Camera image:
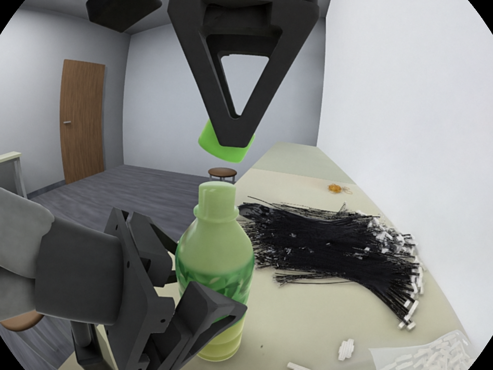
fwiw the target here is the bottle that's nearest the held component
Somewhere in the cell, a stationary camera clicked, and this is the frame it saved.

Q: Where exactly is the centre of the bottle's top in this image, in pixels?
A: (217, 186)

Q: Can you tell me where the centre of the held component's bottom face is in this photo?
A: (220, 150)

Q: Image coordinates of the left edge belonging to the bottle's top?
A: (198, 185)

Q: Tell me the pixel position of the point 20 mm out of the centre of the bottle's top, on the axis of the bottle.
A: (219, 156)

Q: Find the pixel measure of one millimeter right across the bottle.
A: 1.5

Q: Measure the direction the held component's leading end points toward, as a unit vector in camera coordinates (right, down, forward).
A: [-0.47, 0.81, 0.36]

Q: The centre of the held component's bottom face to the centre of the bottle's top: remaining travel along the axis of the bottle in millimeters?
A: 23.7 mm

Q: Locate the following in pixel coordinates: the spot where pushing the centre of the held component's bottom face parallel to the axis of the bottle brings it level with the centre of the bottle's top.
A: (218, 186)

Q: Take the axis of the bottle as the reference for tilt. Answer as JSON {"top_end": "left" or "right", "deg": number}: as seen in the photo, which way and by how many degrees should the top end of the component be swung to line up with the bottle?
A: {"top_end": "left", "deg": 22}

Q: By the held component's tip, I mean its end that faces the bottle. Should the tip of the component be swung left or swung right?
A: It should be swung right.

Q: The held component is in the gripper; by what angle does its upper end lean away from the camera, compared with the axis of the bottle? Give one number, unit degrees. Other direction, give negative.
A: -8

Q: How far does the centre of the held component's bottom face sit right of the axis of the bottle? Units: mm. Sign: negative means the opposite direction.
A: 0.4
